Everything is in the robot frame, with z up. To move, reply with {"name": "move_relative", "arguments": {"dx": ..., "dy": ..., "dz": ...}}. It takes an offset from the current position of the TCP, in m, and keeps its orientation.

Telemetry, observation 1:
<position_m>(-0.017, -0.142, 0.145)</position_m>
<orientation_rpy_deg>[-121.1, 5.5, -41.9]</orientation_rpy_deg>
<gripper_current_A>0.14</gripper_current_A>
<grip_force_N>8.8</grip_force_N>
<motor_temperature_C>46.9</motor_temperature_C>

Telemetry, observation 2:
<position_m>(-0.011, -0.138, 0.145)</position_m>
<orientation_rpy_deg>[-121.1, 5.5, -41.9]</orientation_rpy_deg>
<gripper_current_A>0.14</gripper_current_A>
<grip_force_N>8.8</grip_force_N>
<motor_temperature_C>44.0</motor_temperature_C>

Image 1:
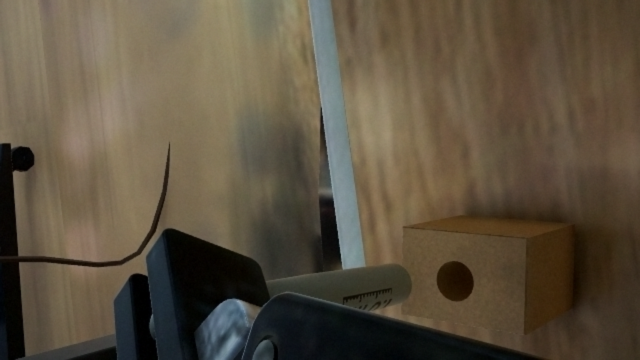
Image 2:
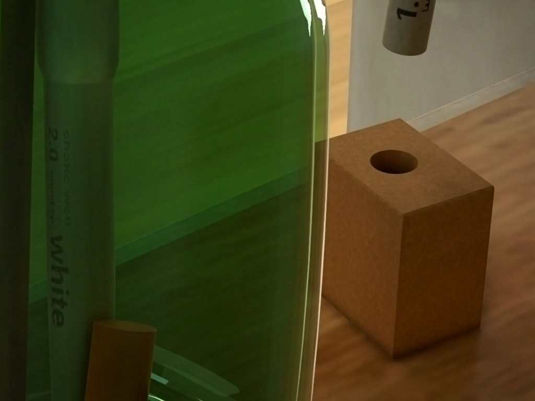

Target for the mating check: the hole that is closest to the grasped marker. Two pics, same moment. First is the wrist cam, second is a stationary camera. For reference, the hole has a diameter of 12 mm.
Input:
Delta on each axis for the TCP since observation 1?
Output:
(0.006, 0.004, 0.000)
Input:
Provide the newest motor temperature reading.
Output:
44.0 C
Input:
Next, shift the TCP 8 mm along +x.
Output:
{"name": "move_relative", "arguments": {"dx": 0.008, "dy": 0.000, "dz": 0.000}}
